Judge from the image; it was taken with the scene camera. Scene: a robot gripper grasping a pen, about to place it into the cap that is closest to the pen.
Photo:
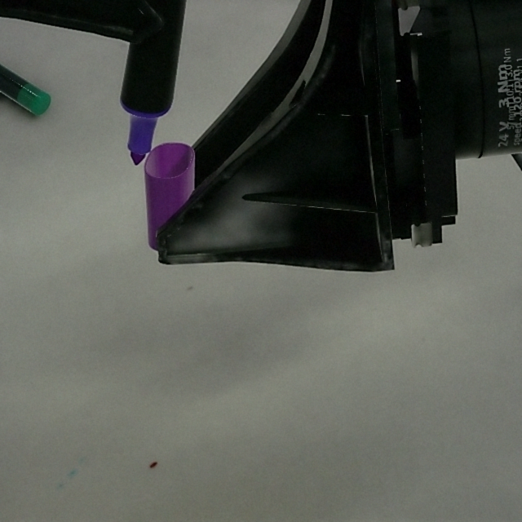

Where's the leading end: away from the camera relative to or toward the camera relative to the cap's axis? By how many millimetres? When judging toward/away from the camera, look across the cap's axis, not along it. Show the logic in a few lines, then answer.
Leading end at (136,165), cap at (169,159)
Gap along the axis ≈ 6.2 mm
Pushed straight in, it lands at (137,181)
Its miss has a component of 20.9 px toward the camera
Scale that way ≈ 1.39 px/mm
Offset = 20.9 / 1.39 = 15.0 mm
=> 15.0 mm toward

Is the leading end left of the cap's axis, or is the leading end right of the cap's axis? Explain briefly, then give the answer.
Leading end at (136,165), cap at (169,159)
Gap along the axis ≈ 6.2 mm
Pushed straight in, it lands at (137,181)
Its miss has a component of 33.1 px left
Scale that way ≈ 2.94 px/mm
Offset = 33.1 / 2.94 = 11.3 mm
=> Left

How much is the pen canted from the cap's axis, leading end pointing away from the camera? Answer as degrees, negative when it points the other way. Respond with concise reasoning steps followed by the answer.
If it were straight, the pen would be seen about 62° from end-on
It's seen about 59° from end-on
Its rear end leans 62 - 59 = 3° toward the camera, so its leading end points away from the camera
=> 3
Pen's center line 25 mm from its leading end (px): (146,100)
